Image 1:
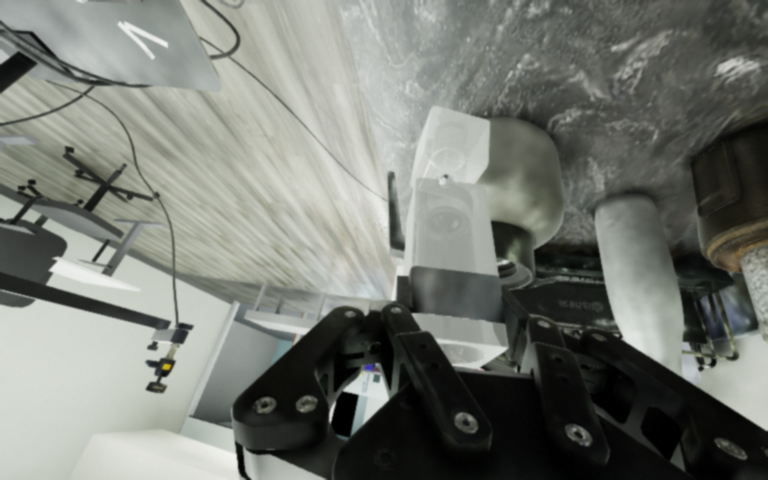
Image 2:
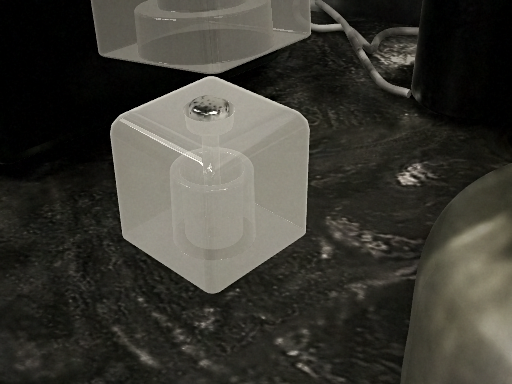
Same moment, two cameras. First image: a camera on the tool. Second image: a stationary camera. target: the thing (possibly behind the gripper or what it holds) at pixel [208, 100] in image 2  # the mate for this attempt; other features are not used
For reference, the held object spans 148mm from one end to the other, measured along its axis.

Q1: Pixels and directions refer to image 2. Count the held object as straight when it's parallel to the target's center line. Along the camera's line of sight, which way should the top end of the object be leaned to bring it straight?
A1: Toward the camera
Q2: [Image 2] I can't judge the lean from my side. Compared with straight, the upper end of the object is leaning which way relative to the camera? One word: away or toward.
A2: away
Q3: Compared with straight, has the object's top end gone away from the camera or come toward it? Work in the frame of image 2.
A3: Away
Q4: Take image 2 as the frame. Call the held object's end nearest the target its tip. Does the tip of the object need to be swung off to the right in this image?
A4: No.
